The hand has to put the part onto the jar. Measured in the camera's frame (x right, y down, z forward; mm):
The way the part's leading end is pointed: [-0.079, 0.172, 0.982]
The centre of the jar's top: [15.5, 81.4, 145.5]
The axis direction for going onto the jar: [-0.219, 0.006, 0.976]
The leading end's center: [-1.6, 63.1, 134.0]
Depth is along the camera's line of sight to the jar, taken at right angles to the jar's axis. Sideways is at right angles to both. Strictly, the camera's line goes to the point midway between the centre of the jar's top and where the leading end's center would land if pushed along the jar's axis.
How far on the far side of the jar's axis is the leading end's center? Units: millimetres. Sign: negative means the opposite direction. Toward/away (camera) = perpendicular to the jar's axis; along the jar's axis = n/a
-25
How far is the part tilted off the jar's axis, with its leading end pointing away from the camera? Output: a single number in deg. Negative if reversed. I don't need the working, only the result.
+12
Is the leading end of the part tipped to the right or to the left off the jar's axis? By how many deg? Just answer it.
right, 3°
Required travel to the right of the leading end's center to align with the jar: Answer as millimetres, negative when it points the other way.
+9
